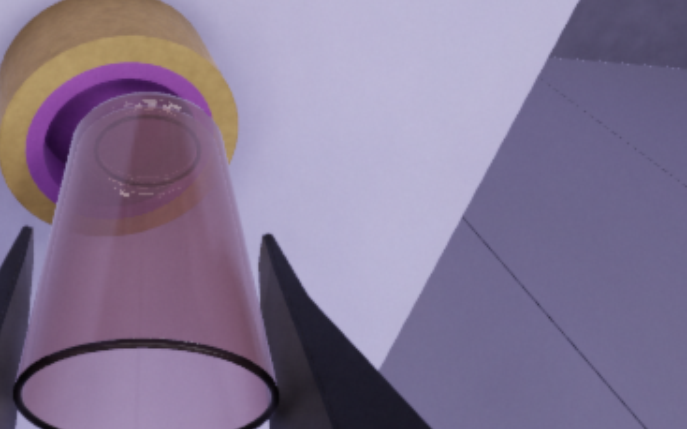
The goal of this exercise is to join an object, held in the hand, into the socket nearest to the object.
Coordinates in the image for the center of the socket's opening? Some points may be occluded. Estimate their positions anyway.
(121,146)
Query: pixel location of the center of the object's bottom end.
(147,140)
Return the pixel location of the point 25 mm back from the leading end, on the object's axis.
(147,195)
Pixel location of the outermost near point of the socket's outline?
(101,82)
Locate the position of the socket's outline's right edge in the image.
(196,123)
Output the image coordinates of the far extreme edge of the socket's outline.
(139,202)
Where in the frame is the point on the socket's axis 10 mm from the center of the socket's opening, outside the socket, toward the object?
(126,162)
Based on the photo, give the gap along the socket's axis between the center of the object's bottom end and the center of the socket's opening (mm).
7.3
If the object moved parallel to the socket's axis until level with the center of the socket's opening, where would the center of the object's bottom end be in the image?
(143,129)
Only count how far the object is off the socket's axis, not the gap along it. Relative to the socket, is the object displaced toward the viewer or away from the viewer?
Toward the viewer
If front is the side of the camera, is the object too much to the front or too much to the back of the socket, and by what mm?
Too much to the front, 4.7 mm.
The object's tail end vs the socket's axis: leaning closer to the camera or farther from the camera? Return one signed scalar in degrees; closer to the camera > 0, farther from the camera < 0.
-9.5
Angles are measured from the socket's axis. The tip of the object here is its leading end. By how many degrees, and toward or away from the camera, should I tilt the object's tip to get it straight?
9.5 degrees, away from the camera.
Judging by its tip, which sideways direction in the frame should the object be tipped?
Left
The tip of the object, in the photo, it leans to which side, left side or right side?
right
